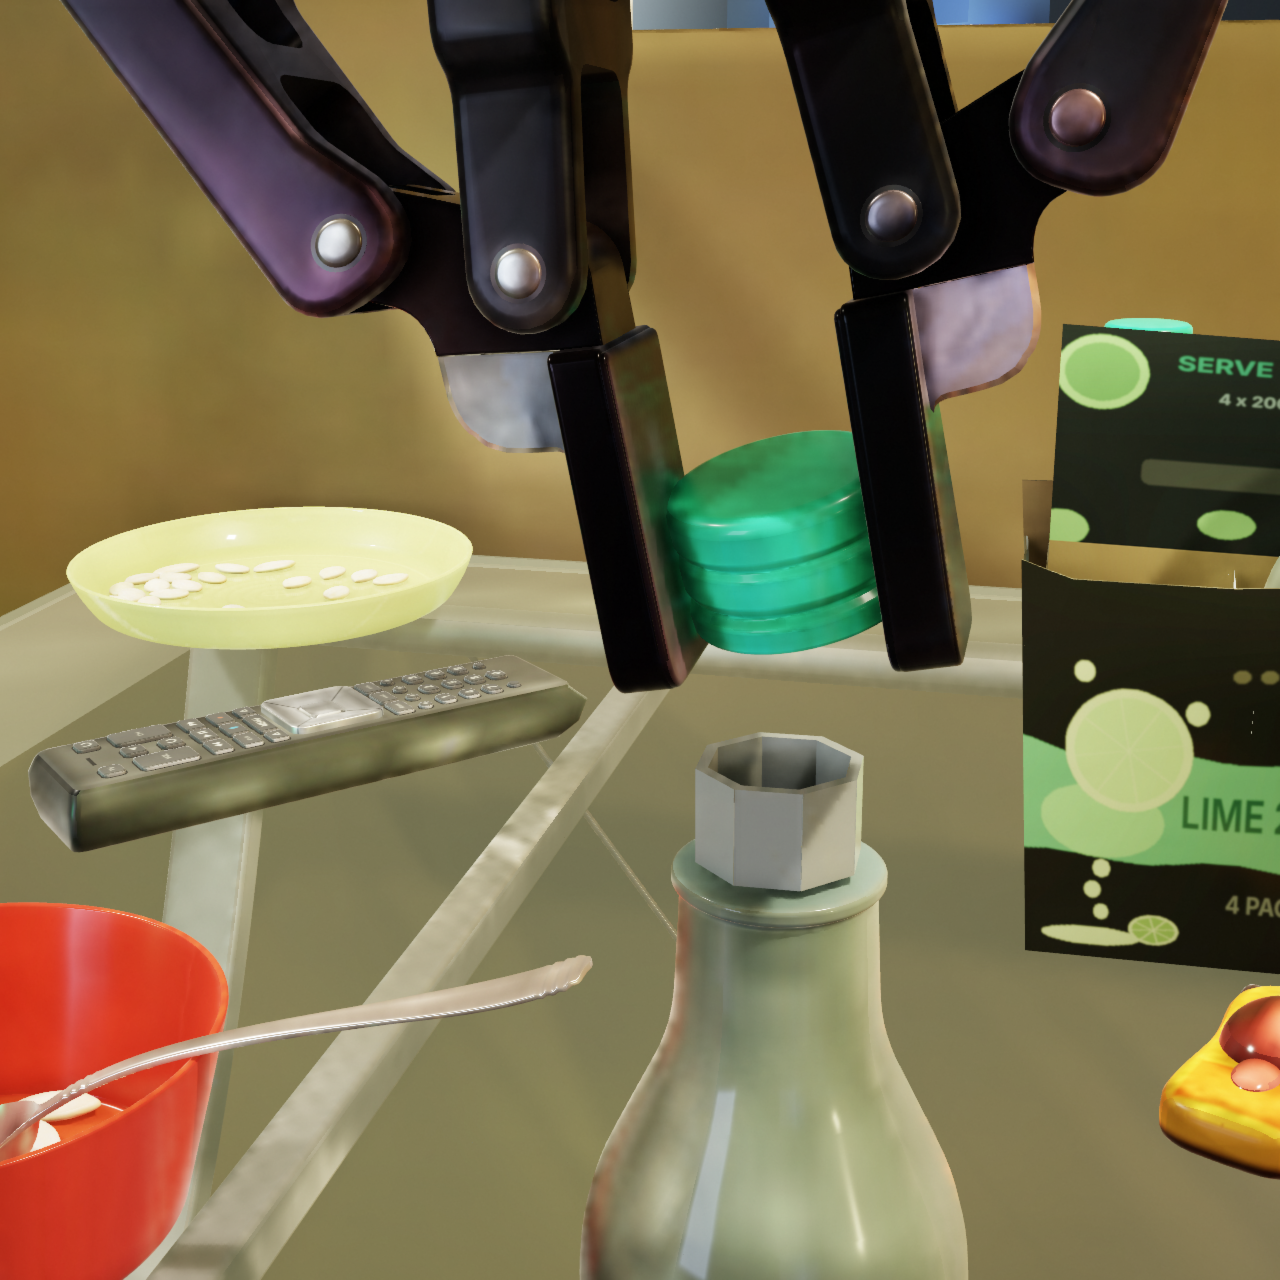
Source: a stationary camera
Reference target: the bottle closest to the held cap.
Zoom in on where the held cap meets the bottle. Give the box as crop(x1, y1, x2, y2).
crop(520, 430, 1040, 950)
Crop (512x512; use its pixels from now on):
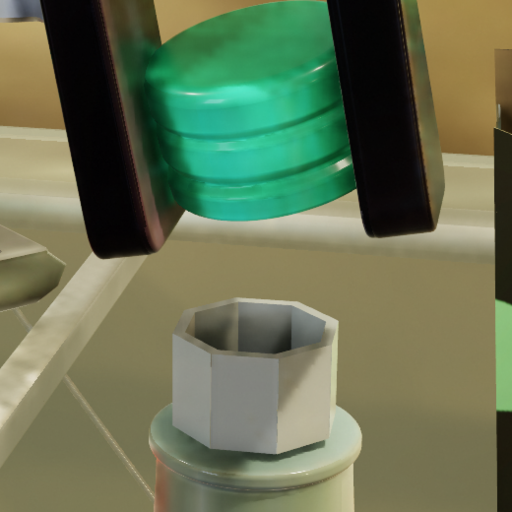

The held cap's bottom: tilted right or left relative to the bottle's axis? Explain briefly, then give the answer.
Bottom at [280, 167]
10 mm back along its center line: [261, 88]
If it were straight, that would be at [282, 81]
The difference has a component of 21.0 px left
At about 9.04 px/mm, that's 21.0 / 9.04 = 2.3 mm
Its back end leans asin(2.3 / 10) = 13° that way, so its bottom points right
Final answer: right

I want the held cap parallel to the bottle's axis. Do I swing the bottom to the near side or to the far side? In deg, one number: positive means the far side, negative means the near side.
-10

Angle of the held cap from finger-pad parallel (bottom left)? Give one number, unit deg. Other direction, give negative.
-1

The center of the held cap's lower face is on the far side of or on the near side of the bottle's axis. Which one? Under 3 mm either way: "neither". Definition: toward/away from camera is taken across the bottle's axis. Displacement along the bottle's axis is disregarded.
near side
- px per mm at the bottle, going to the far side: 3.1
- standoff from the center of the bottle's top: 21.2 mm
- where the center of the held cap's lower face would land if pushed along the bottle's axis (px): [277, 342]
